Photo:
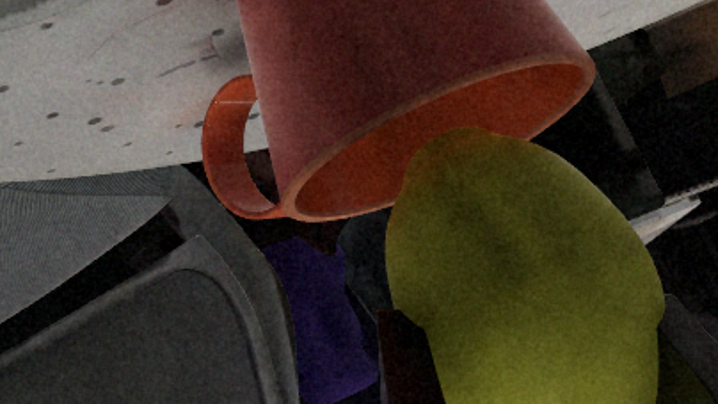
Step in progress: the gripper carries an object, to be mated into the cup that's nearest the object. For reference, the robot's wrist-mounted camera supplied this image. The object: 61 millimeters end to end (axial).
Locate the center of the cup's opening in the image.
[440, 147]
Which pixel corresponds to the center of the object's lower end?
[442, 143]
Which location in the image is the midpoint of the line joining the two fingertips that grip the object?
[524, 349]
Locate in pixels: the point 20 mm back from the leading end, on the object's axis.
[495, 243]
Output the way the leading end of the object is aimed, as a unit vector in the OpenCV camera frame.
[-0.36, -0.79, 0.49]
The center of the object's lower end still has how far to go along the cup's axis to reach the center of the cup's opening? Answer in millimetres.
0.6 mm
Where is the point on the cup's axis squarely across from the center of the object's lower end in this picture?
[442, 150]
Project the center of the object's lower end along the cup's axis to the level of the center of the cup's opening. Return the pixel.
[440, 140]
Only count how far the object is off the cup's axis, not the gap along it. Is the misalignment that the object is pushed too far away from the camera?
No
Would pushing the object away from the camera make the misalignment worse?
No
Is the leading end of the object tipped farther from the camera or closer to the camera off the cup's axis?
farther
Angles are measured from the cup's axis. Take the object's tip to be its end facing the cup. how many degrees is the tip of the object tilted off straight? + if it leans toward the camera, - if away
-12°
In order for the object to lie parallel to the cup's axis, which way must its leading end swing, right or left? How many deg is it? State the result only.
2° right
